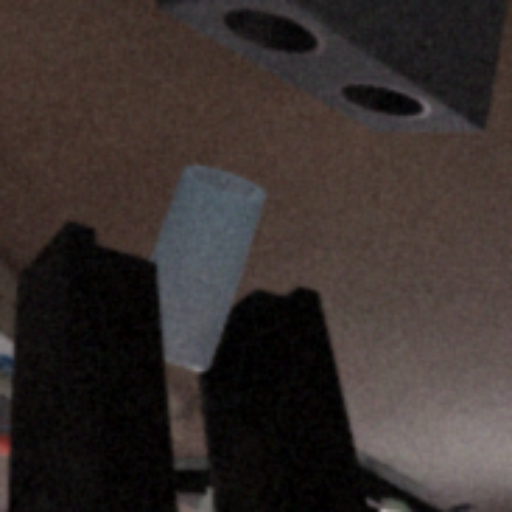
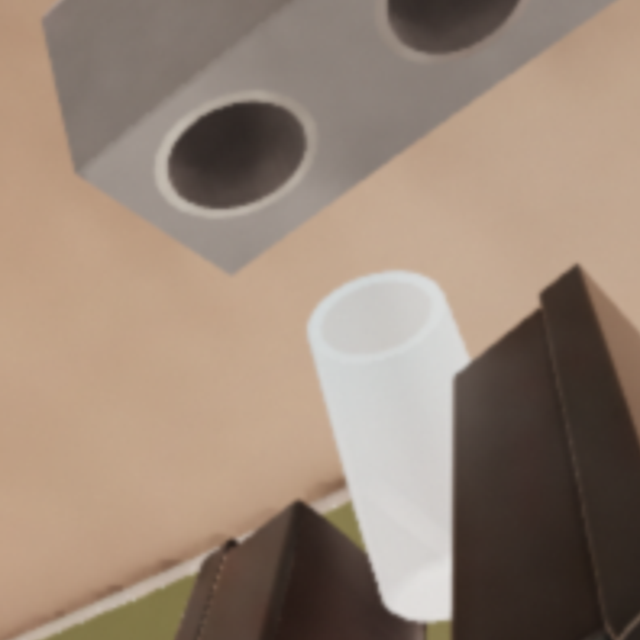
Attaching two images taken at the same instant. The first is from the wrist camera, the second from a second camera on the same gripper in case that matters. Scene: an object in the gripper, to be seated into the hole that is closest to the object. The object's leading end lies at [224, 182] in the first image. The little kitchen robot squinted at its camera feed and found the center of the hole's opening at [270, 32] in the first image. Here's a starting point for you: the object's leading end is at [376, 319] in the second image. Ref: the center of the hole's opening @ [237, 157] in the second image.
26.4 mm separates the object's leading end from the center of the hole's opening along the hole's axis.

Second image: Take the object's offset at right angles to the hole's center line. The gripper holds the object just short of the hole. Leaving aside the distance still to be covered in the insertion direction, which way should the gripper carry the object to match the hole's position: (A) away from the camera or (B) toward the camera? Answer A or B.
B
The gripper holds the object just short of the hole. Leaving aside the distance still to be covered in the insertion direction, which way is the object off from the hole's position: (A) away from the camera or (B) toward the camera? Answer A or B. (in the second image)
A
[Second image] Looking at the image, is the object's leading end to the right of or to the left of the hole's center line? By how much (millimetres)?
7.2 mm right
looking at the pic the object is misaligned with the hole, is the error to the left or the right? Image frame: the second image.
to the right
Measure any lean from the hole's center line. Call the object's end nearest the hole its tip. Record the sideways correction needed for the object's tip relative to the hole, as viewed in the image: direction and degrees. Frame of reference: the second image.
Left, 5°
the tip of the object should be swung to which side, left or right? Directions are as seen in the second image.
left
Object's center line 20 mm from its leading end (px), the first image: [187, 289]
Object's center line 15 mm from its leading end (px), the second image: [414, 433]
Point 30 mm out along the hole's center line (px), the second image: [315, 351]
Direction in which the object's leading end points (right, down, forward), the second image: [-0.26, -0.73, 0.63]
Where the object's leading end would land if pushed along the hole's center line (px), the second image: [302, 157]
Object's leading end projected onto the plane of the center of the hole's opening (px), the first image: [266, 47]
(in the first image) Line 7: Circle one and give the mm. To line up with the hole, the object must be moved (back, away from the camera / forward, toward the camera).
Forward, toward the camera, 8.5 mm
